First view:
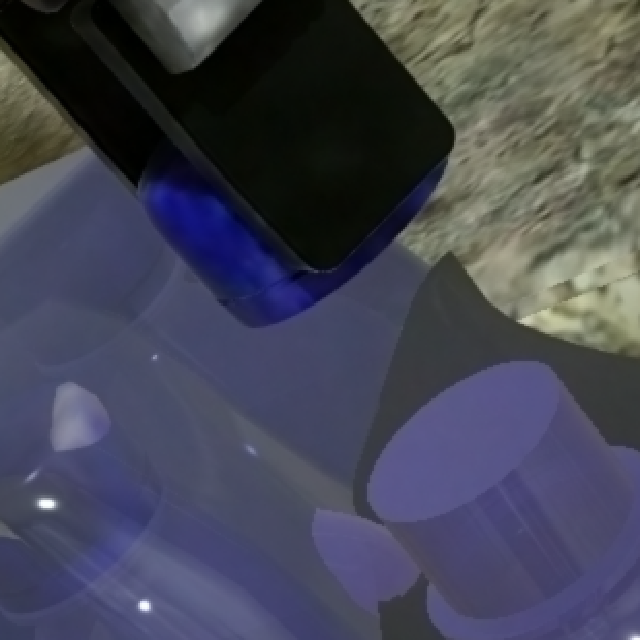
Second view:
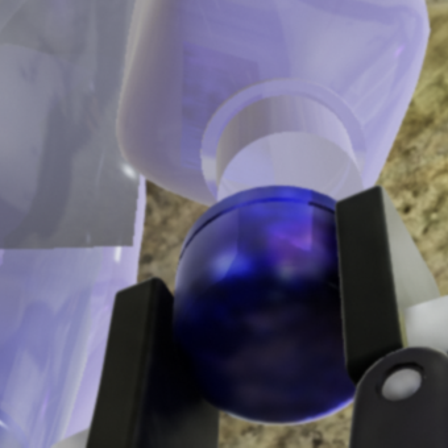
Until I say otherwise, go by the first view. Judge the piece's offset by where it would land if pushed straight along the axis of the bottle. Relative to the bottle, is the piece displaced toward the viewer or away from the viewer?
Away from the viewer
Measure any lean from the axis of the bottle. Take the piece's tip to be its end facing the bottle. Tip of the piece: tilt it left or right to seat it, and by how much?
Left by 4.2°
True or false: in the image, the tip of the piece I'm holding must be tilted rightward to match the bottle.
False
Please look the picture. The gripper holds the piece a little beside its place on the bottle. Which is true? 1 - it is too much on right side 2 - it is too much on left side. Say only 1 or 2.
1
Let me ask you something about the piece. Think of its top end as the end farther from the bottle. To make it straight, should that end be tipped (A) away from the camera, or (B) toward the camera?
B
